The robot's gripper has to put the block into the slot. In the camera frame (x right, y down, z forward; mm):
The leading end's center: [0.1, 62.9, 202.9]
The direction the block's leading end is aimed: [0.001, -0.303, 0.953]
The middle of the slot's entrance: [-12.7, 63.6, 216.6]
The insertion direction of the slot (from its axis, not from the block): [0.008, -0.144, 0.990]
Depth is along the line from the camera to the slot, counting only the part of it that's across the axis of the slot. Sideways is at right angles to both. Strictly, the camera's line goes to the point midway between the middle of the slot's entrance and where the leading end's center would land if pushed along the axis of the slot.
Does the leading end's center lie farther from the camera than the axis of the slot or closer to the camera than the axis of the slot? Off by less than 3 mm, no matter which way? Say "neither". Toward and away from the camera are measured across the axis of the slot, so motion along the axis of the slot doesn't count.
closer
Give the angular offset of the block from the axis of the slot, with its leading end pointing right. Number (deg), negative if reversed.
-1.2
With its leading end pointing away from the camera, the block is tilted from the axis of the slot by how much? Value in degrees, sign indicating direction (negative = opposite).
-9.3
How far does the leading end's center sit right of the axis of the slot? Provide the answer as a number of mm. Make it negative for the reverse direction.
13
